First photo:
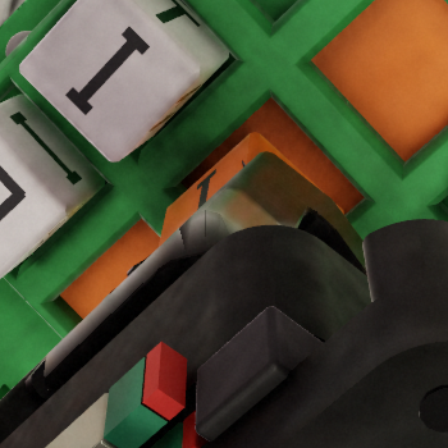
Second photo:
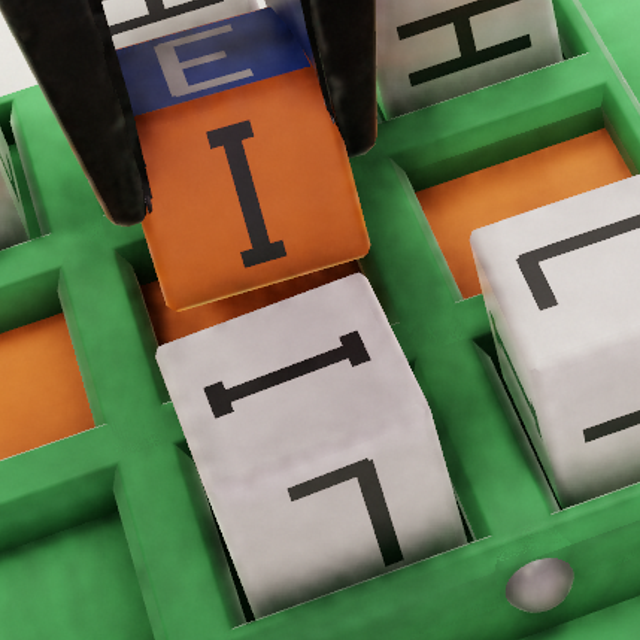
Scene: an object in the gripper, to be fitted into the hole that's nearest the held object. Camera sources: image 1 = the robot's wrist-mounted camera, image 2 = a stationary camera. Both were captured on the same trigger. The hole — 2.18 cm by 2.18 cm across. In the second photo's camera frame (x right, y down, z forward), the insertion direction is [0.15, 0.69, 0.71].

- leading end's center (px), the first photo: (255, 210)
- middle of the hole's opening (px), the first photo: (267, 195)
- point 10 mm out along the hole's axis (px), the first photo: (254, 212)
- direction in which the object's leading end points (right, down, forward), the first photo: [0.01, -0.46, 0.89]
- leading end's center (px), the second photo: (256, 245)
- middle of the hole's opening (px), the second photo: (252, 283)
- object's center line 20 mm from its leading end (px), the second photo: (204, 59)
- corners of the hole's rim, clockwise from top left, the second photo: (116, 248), (335, 174), (396, 319), (163, 401)
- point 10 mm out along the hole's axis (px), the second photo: (227, 209)
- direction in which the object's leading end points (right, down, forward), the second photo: [0.19, 0.85, 0.50]
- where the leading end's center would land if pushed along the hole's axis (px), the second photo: (266, 276)
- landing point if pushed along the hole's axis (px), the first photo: (261, 203)
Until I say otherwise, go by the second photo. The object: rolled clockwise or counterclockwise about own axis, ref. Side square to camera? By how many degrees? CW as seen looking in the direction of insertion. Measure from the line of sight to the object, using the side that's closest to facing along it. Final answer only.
counterclockwise, 2°
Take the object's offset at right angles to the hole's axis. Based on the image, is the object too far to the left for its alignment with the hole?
No
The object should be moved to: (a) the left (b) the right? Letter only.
a
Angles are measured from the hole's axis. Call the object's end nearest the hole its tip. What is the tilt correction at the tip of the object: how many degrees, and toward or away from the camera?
15° away from the camera
